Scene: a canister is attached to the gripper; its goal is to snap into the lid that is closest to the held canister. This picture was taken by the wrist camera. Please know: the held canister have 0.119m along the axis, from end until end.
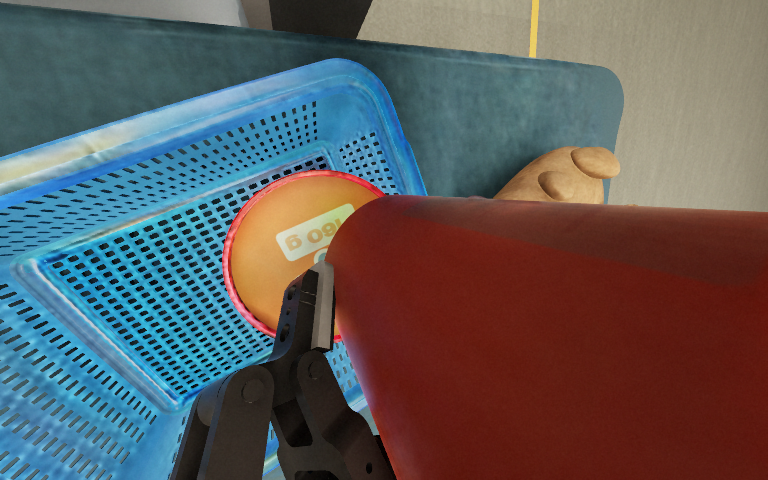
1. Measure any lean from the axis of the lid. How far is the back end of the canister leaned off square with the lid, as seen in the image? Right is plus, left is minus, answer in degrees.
11°
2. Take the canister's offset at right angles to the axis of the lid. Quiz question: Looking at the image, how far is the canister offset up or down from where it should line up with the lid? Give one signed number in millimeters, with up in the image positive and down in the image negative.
+2.9 mm
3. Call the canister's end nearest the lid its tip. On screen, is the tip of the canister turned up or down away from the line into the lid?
up
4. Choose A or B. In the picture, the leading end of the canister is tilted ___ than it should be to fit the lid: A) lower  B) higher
B
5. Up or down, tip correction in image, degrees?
Down 6°
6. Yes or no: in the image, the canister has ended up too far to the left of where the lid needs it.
No
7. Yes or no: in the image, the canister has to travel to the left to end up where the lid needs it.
Yes
